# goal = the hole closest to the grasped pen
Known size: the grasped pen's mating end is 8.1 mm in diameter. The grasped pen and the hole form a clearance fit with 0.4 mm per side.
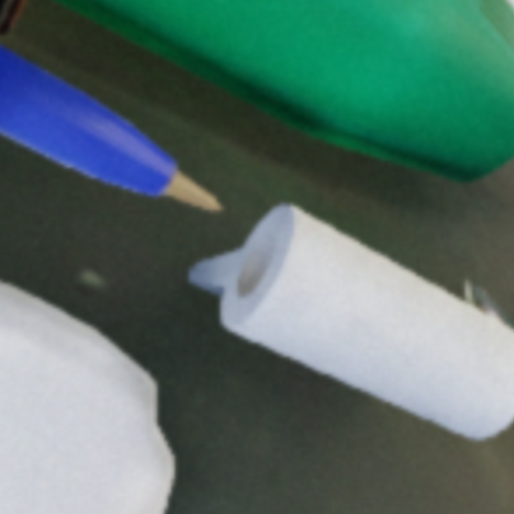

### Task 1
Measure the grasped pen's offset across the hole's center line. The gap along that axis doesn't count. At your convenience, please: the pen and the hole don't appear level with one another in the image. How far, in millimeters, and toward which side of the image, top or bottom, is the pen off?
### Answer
Toward the top, 4.1 mm

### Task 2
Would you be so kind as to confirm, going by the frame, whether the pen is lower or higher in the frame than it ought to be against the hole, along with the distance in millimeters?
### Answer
Higher, 4.1 mm

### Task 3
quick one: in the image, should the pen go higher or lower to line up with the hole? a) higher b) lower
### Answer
b
